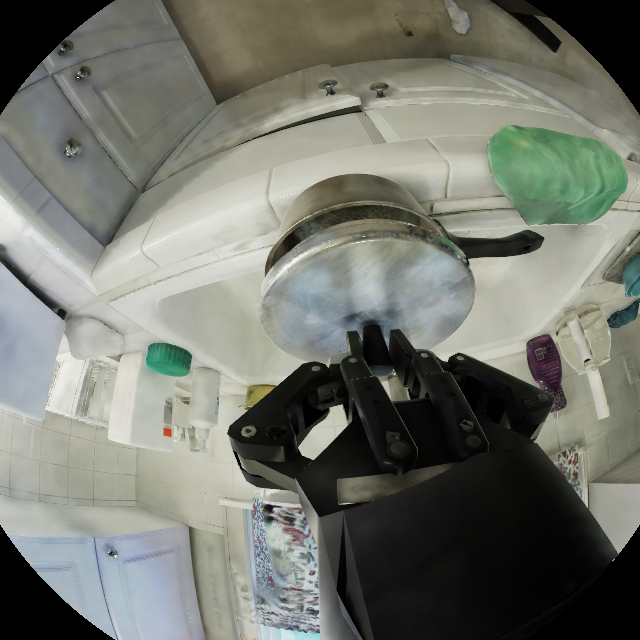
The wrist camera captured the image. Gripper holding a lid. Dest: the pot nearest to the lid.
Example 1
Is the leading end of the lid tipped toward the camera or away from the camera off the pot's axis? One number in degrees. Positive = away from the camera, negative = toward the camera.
5.1

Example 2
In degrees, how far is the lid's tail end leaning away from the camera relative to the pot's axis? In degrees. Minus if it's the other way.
-5.1

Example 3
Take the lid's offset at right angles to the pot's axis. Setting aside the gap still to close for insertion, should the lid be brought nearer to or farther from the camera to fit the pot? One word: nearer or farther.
farther

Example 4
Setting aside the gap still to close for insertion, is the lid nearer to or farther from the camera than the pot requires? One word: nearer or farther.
nearer
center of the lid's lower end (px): (366, 297)
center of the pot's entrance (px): (360, 279)
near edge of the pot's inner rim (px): (346, 206)
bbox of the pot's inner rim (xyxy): [267, 205, 448, 323]
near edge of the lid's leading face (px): (352, 220)
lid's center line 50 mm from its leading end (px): (375, 358)
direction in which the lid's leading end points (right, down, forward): [-0.03, -0.83, 0.56]
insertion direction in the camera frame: [-0.05, -0.87, 0.48]
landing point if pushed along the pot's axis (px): (361, 270)
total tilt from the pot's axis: 5.1°
